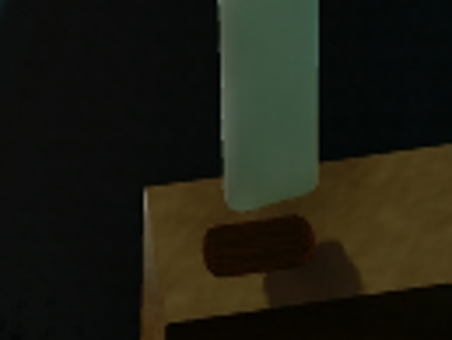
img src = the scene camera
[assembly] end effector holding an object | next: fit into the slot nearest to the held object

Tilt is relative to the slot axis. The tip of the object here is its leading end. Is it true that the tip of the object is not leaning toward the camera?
No

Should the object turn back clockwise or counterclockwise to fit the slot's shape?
clockwise

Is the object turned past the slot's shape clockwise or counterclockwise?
counterclockwise

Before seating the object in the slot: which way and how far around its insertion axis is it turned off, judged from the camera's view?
counterclockwise 9°

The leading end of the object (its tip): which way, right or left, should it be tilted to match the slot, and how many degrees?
Left, 3°

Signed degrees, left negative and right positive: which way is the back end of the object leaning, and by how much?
-3°

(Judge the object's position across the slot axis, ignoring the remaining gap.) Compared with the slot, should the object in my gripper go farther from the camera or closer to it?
It should go closer to the camera.

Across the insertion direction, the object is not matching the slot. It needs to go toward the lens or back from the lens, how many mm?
Toward the lens, 4.3 mm.
